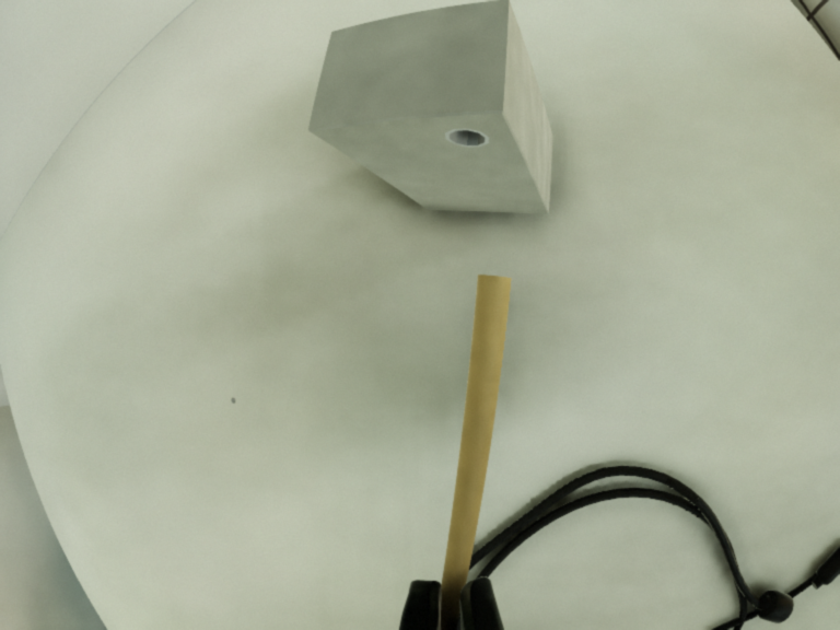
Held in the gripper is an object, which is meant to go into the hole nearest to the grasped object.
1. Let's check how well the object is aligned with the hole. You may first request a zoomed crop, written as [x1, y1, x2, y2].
[320, 70, 680, 430]
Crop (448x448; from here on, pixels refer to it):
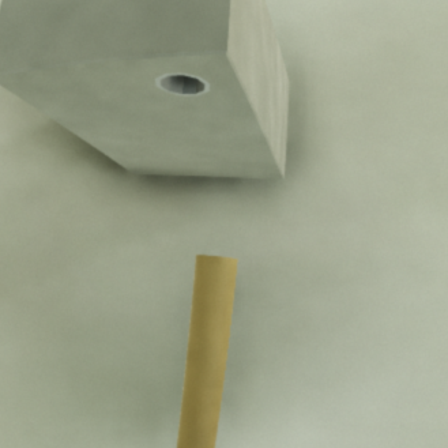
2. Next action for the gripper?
Tilt the object's tail end 3° closer to the camera, pivoting on its leading end. Move the object 8.3 mm left and 1.0 mm farther from the camera. Then slide it straight in.
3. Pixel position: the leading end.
[216, 257]
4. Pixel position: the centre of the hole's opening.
[182, 85]
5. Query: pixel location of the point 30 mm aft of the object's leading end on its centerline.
[195, 443]
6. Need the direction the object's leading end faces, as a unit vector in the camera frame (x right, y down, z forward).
[0.09, -0.99, -0.05]
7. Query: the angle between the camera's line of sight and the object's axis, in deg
87°
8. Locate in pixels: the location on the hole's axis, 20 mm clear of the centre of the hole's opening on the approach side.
[170, 198]
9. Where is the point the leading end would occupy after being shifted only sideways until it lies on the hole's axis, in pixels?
[164, 251]
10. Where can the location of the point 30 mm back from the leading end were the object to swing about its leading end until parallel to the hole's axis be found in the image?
[192, 446]
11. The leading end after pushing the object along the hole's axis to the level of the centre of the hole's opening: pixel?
[231, 87]
